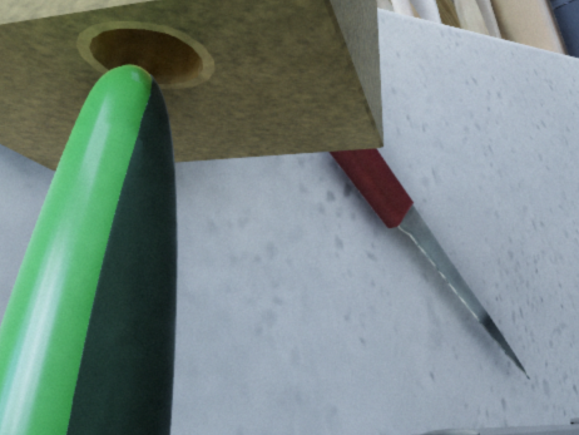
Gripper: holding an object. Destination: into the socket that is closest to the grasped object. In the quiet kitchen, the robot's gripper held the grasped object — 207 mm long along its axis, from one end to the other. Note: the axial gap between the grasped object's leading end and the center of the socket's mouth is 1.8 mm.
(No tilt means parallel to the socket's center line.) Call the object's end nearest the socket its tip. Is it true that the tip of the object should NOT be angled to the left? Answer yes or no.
yes
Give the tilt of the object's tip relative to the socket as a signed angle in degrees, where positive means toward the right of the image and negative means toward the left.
-2°
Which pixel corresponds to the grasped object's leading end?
(132, 68)
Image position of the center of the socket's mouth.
(147, 58)
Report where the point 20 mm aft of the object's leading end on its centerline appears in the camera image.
(110, 207)
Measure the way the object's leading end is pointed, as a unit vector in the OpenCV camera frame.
[0.01, -0.90, 0.44]
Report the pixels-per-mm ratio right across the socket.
7.1
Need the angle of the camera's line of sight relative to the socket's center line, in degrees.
61
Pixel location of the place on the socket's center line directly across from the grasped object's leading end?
(145, 69)
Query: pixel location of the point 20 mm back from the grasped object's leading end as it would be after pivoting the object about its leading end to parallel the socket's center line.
(105, 205)
